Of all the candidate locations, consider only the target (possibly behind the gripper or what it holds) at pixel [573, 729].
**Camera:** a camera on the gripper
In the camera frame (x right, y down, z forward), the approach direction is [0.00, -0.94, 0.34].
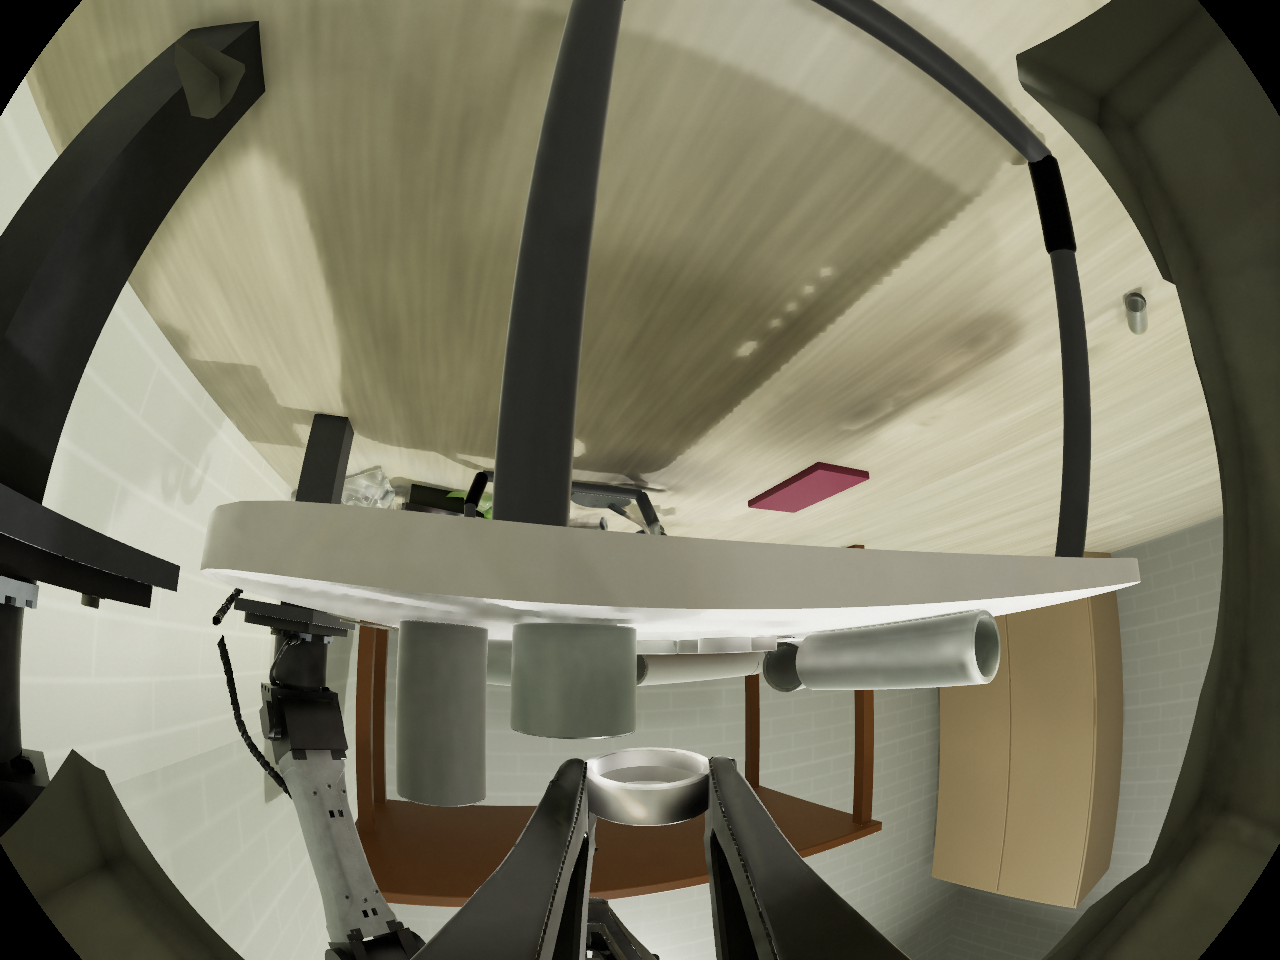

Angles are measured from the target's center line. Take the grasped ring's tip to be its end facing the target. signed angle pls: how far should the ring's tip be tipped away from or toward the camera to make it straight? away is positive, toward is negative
+6°
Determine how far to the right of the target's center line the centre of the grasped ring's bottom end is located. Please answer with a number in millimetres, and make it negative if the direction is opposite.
+15.1
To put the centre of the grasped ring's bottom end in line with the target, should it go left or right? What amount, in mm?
15.1 mm left
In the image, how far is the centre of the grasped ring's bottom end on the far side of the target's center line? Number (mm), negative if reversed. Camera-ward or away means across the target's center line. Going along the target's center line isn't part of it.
-4.4
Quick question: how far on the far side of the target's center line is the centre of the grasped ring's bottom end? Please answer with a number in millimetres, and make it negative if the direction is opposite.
-4.4
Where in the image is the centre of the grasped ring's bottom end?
(647, 765)
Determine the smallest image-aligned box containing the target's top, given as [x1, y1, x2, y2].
[509, 720, 636, 739]
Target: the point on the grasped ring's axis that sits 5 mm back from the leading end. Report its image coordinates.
(648, 787)
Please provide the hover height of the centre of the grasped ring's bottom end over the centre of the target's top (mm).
6.8
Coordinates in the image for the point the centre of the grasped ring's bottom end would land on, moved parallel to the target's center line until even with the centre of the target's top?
(648, 733)
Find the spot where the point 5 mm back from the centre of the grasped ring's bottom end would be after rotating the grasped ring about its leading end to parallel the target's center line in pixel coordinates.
(647, 788)
